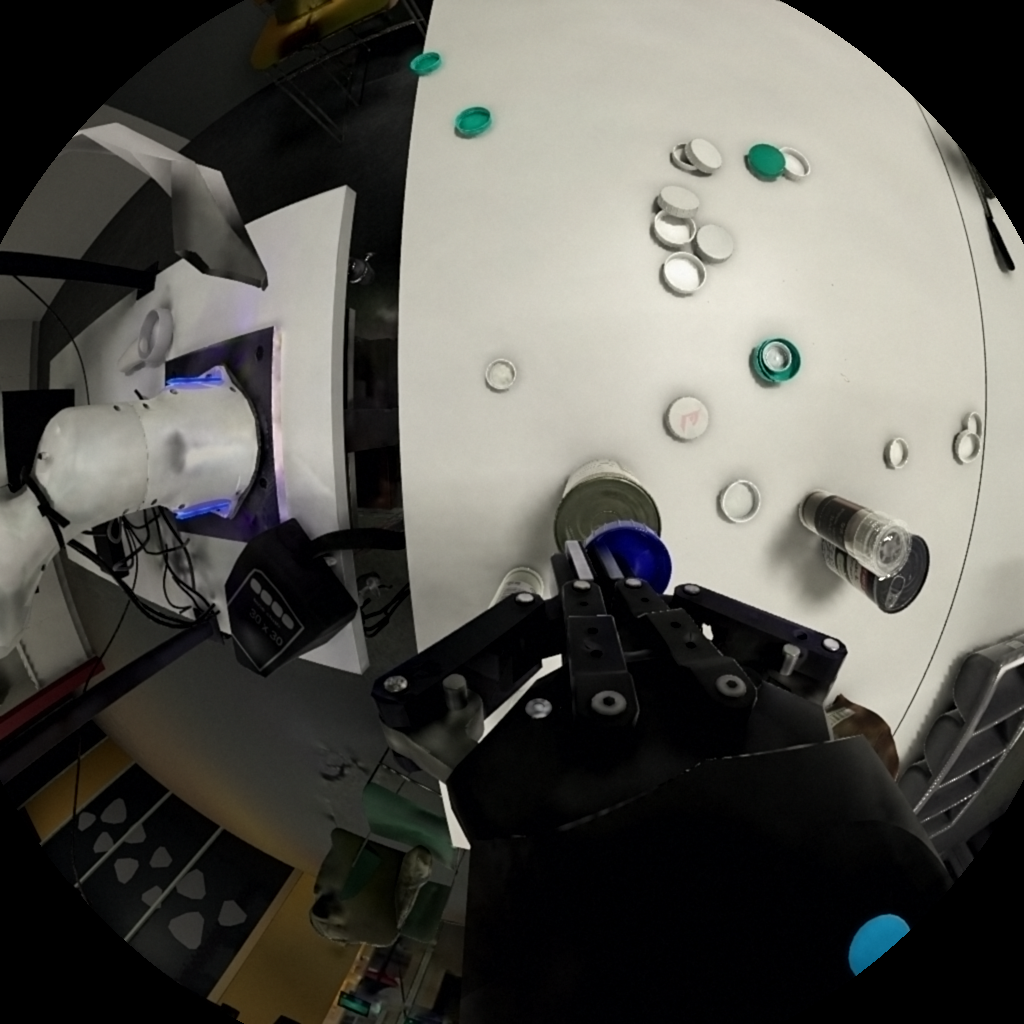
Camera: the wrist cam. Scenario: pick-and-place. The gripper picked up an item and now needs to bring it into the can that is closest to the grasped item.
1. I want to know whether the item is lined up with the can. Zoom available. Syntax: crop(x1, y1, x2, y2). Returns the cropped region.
crop(400, 380, 710, 690)
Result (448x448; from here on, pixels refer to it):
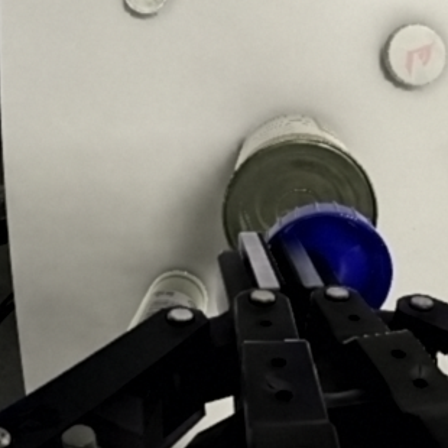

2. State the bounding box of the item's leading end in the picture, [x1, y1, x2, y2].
[258, 201, 384, 317]

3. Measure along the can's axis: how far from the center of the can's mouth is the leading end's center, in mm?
98.2 mm

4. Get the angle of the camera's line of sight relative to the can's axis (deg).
17 degrees

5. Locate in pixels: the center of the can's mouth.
[300, 216]

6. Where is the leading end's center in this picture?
[321, 262]

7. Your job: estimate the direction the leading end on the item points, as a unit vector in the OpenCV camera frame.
[0.18, -0.29, 0.94]

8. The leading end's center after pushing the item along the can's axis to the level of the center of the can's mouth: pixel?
[305, 186]

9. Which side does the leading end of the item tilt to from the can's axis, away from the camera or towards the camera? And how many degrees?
towards, 3 degrees

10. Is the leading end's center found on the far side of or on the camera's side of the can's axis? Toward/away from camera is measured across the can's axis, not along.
camera's side

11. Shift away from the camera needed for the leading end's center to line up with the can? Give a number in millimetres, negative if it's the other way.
+13.7
